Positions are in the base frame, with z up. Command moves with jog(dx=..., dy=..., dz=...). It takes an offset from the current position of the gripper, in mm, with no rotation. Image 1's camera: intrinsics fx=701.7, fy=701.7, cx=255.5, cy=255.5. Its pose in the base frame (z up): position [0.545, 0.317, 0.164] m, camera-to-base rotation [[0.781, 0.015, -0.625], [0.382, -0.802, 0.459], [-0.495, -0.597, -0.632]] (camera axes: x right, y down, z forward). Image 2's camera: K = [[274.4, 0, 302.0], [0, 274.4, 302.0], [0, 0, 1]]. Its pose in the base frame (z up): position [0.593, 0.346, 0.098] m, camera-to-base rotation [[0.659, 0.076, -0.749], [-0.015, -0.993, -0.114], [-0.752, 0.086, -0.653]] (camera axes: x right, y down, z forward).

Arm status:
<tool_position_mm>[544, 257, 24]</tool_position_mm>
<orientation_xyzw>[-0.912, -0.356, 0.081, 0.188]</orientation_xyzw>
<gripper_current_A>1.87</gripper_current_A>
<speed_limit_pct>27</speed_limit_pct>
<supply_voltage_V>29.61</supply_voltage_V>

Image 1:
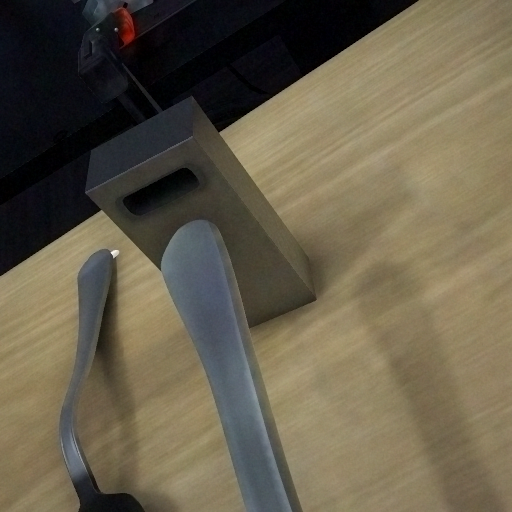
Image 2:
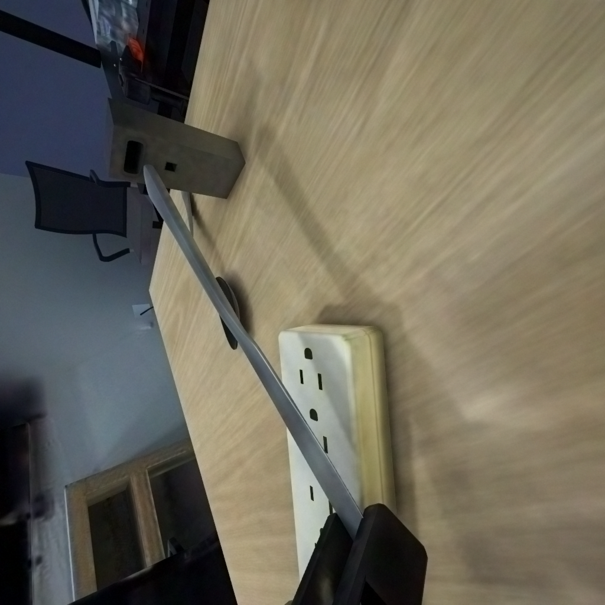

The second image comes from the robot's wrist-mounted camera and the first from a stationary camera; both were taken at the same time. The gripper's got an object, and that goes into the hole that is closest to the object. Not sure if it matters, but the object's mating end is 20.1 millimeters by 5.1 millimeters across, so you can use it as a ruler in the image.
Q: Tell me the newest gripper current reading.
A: 1.87 A
